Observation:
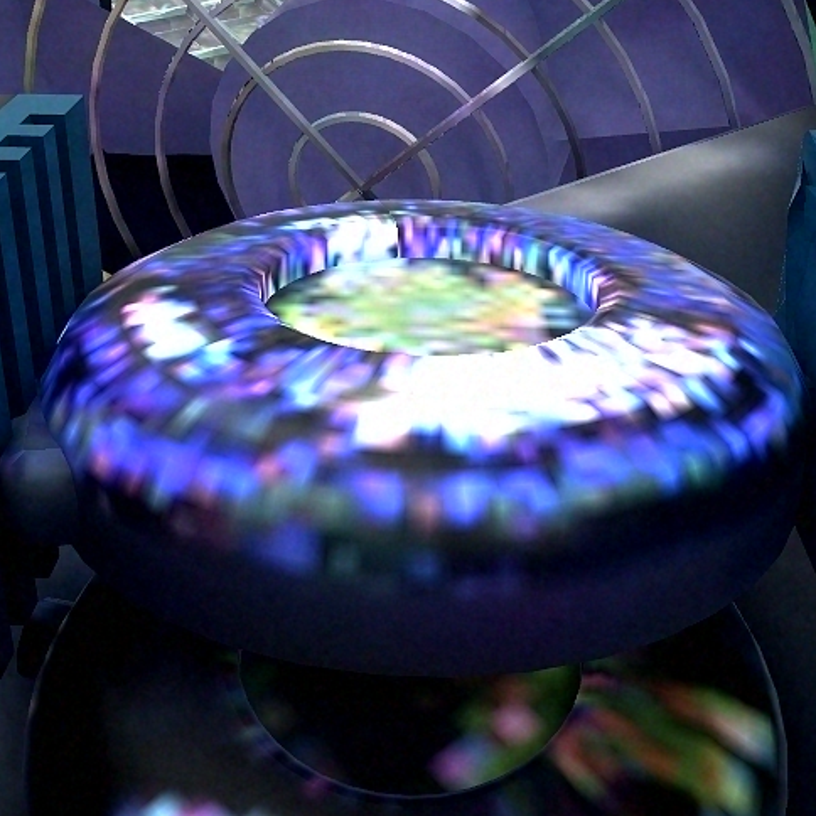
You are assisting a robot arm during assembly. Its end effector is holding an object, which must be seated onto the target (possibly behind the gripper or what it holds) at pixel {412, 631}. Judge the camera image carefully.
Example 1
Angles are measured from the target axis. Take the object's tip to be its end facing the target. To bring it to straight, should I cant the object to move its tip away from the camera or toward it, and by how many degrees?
Tip away from the camera, 13°

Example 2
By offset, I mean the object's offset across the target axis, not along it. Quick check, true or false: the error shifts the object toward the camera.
False
